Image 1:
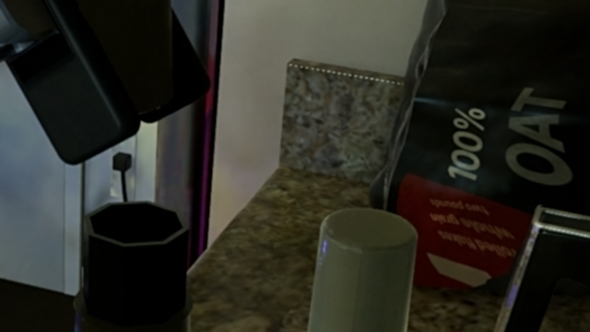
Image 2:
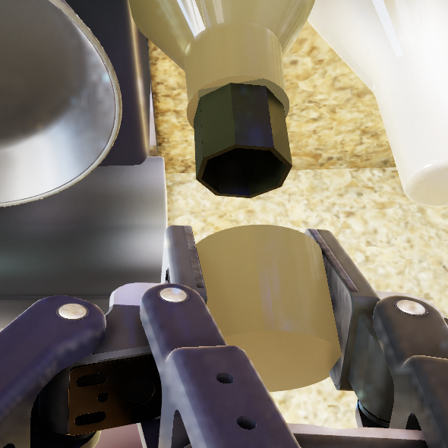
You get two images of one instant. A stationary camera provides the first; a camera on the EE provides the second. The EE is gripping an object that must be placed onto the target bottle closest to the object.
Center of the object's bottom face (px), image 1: (106, 97)
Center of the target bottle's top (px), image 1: (136, 222)
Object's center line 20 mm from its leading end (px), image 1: (102, 15)
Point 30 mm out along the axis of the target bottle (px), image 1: (139, 109)
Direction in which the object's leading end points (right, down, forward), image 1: [-0.02, 0.93, 0.36]
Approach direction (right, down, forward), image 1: [-0.08, 0.92, 0.39]
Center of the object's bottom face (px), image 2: (252, 260)
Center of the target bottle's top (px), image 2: (243, 172)
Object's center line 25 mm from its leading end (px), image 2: (264, 362)
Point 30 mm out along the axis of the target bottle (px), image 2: (252, 270)
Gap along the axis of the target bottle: 31.8 mm
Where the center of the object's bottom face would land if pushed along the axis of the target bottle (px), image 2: (242, 154)
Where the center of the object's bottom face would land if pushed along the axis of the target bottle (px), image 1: (104, 216)
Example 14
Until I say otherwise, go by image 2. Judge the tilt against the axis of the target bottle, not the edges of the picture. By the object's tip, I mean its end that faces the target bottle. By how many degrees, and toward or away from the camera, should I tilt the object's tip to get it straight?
3.7 degrees, toward the camera.
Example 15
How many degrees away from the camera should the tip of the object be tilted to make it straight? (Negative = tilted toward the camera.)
-3.7°
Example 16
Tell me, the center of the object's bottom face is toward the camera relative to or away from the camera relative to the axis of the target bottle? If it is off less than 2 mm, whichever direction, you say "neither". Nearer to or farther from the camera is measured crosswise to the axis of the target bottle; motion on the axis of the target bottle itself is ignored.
Toward
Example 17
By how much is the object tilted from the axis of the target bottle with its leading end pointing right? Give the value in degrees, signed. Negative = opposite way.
-0.8
